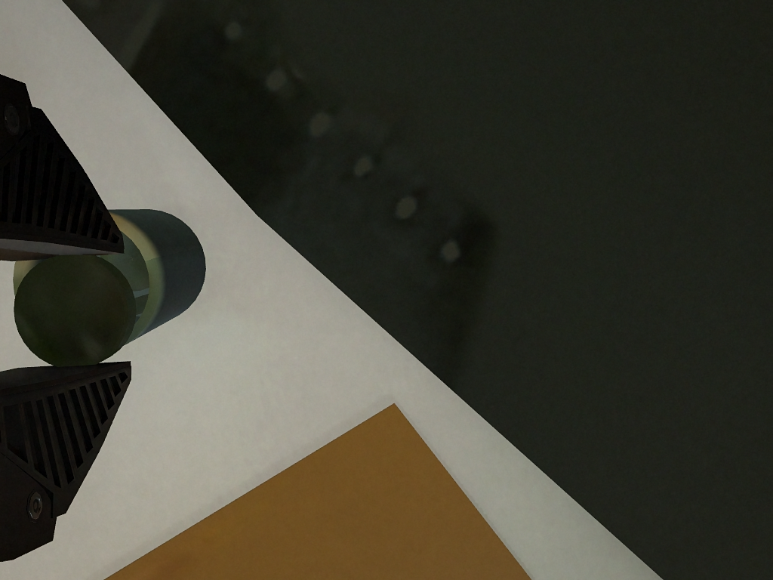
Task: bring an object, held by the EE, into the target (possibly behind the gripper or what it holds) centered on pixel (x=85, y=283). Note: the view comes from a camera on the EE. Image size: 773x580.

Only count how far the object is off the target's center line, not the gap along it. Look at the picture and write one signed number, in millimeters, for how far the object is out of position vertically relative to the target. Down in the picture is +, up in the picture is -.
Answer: +5.7 mm
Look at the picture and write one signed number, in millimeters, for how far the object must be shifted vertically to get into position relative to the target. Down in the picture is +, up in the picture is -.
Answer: -5.7 mm
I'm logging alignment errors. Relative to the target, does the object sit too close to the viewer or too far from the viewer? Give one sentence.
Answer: It sits too close to the viewer.
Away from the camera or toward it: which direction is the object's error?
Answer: Toward the camera.
